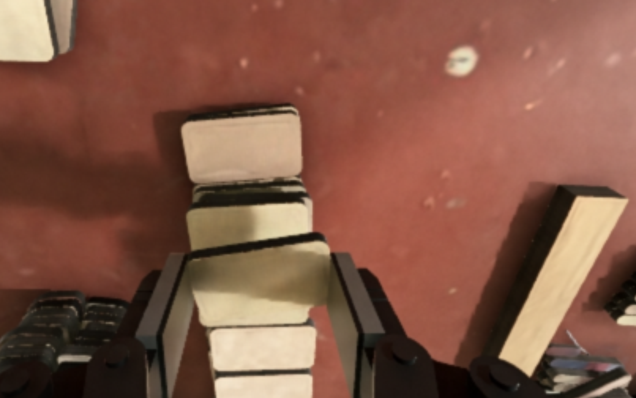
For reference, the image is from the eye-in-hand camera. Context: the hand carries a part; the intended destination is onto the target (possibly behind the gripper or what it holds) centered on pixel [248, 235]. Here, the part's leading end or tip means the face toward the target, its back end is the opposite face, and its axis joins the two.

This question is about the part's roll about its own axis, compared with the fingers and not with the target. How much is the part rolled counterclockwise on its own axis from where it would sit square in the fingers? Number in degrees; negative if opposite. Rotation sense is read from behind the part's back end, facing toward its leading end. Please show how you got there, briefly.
Across its leading end, its midline runs from x=195, y=282 to x=329, y=262
Square in the fingers, that would run from x=193, y=273 to x=330, y=272
So it's rolled about 10° counterclockwise
Answer: 10
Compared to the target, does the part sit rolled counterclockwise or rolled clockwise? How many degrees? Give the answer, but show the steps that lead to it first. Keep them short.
Across its leading end, its midline runs from x=195, y=282 to x=329, y=262
Matched to the target, that would run from x=193, y=275 to x=330, y=269
So it's rolled about 8° counterclockwise
Answer: 8 degrees counterclockwise
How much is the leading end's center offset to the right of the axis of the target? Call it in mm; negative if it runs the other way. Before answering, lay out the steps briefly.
Leading end at x=261, y=272, target at x=248, y=235
Gap along the axis ≈ 21.7 mm
Pushed straight on, it lands at x=260, y=232
Its miss has a component of 11.8 px right
Scale that way ≈ 2.47 px/mm
Offset = 11.8 / 2.47 = 4.8 mm
Answer: 4.8
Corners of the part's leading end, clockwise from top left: x=184, y=251, x=325, y=229, x=334, y=292, x=204, y=311
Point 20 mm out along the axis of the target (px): x=247, y=272
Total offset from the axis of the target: 5.0 mm
